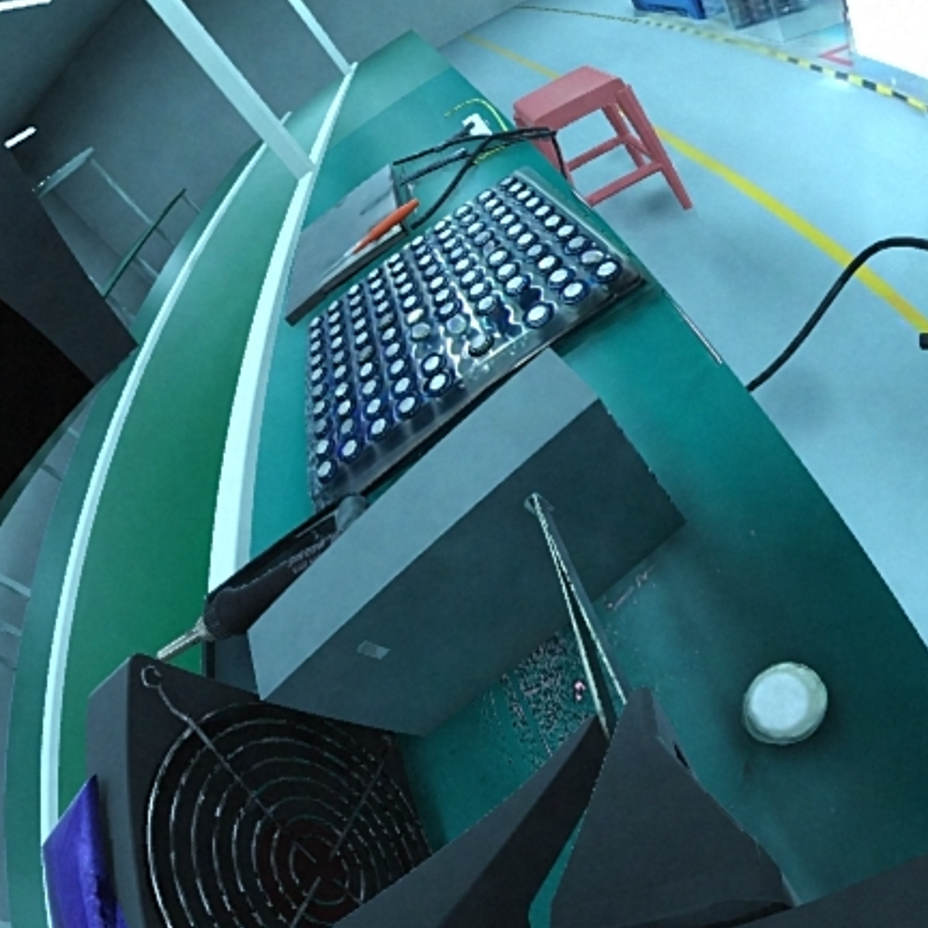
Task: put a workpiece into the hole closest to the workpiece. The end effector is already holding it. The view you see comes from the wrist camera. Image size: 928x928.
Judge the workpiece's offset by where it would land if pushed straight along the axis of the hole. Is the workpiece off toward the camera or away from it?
toward
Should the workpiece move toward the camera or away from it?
away
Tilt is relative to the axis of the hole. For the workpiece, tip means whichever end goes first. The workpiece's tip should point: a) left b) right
a
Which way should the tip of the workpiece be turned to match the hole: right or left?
Left
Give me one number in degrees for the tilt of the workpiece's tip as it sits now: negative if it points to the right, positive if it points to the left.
-13.2°
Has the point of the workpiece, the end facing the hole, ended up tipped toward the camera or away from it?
Toward the camera
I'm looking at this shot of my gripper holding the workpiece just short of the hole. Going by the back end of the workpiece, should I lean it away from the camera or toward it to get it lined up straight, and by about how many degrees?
Toward the camera, 11.4°
